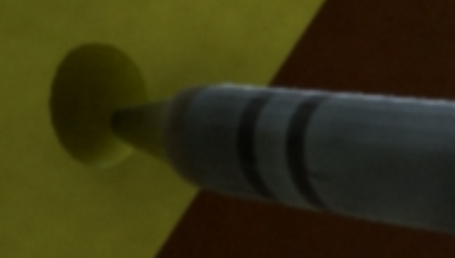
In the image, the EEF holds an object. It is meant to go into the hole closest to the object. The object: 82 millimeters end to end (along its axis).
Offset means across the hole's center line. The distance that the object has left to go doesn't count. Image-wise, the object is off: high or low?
Low
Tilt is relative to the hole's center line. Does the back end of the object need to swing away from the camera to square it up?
Yes
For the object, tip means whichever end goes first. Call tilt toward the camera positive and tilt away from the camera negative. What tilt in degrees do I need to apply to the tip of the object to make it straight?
+11°
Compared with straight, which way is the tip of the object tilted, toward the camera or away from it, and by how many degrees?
Away from the camera, 11°
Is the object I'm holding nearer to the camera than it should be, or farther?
It's farther than it should be.
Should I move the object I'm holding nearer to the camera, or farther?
I should move it nearer.
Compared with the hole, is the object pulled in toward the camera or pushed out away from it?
Pushed out
